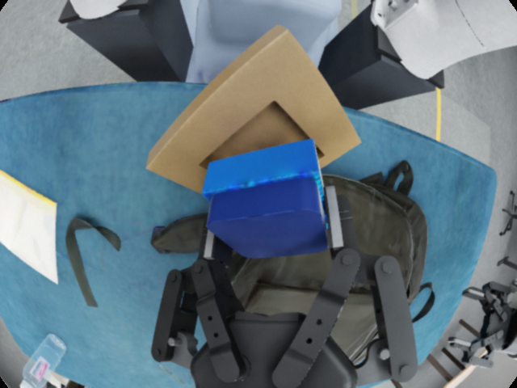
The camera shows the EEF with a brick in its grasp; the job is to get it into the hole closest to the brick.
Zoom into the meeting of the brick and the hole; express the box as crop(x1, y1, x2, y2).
crop(140, 80, 410, 350)
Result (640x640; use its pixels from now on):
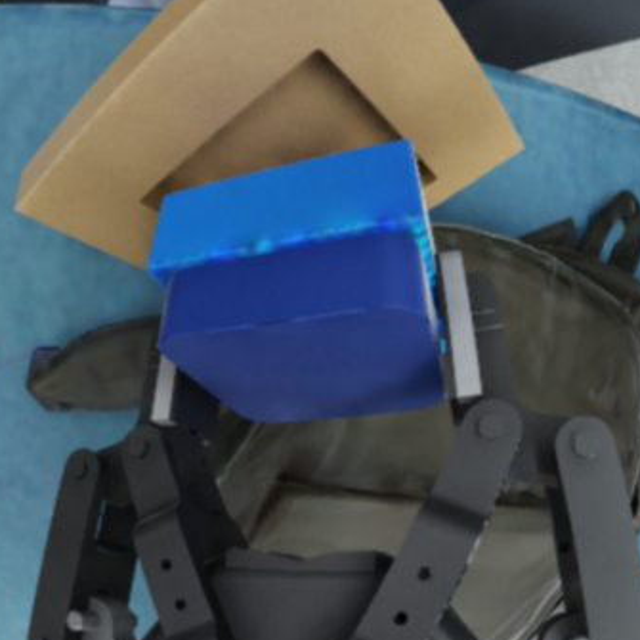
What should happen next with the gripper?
Tilt the brick's back end 14 deg right, pivoting on its leading end. Turn it 19 deg counterclockwise, as seen from its back end. Then push it straight in.
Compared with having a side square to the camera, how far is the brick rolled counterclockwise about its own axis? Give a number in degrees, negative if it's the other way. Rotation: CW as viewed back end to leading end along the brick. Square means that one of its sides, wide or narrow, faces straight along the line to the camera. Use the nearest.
18
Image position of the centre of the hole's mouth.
[297, 187]
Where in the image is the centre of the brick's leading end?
[317, 243]
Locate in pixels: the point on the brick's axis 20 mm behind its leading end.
[316, 304]
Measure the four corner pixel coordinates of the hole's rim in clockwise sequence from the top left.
[138, 201], [318, 47], [438, 178], [284, 279]
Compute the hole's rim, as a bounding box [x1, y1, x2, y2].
[138, 47, 438, 279]
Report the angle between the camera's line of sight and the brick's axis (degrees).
53
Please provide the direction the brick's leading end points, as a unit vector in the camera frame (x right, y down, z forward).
[0.05, -0.83, 0.56]
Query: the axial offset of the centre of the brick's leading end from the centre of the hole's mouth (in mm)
22
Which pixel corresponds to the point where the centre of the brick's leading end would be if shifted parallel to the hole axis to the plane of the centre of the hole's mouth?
[300, 187]
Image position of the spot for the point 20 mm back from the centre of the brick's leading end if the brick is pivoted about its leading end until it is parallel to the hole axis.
[335, 302]
